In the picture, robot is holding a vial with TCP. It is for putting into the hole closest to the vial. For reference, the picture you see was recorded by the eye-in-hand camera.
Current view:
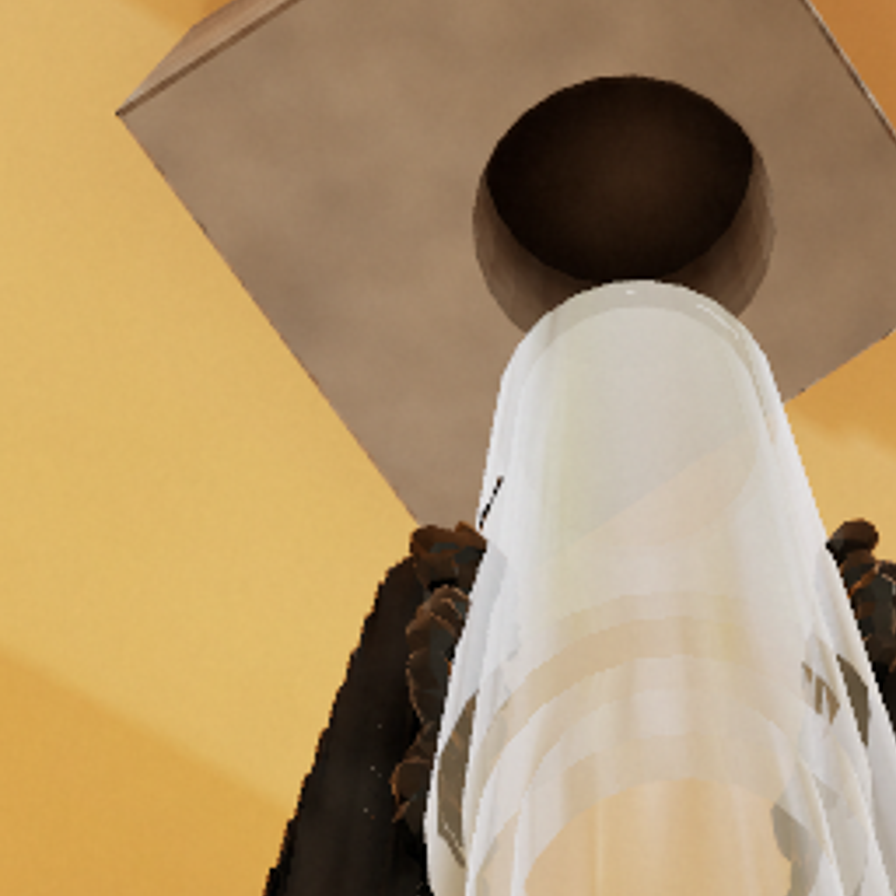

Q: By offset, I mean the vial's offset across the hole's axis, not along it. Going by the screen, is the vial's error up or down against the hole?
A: The error is down on the screen.
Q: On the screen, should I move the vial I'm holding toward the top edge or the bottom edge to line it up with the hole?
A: top
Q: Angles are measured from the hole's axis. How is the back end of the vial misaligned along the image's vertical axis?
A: Tilted up
